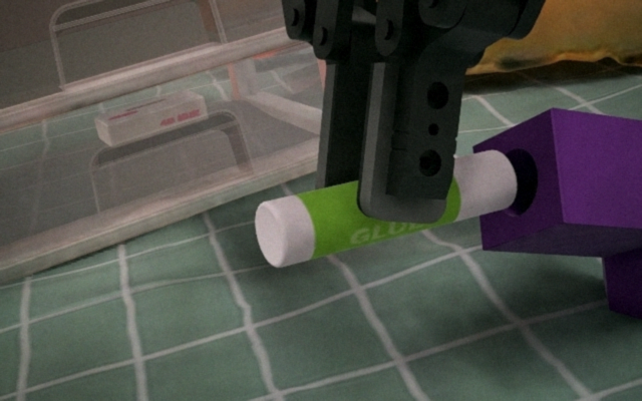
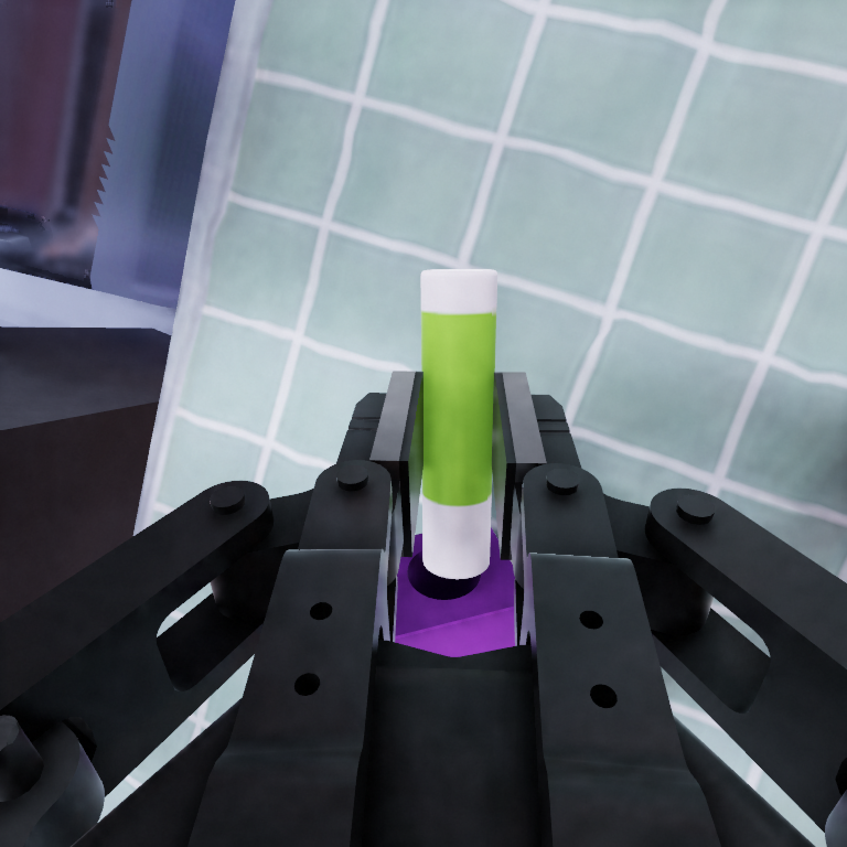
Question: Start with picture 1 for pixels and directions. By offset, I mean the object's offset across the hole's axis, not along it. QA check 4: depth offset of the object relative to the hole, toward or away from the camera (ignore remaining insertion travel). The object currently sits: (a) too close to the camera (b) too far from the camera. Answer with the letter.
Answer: b

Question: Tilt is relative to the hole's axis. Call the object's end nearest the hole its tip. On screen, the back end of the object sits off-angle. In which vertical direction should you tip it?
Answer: Up
